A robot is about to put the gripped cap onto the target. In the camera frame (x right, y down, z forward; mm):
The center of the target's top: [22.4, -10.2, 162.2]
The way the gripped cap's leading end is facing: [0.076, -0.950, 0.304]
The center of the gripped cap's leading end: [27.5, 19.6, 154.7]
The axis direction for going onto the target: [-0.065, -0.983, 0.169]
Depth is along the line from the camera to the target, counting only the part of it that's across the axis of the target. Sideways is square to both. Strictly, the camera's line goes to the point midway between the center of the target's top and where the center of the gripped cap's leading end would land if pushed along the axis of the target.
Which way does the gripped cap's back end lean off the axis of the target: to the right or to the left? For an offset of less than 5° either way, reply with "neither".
left

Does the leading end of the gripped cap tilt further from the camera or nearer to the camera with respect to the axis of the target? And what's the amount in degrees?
further, 9.2°

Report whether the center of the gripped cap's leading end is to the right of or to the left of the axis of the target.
right

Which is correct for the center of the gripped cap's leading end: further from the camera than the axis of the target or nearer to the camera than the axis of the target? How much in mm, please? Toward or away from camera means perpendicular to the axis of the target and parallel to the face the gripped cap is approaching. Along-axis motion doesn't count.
nearer, 1.8 mm
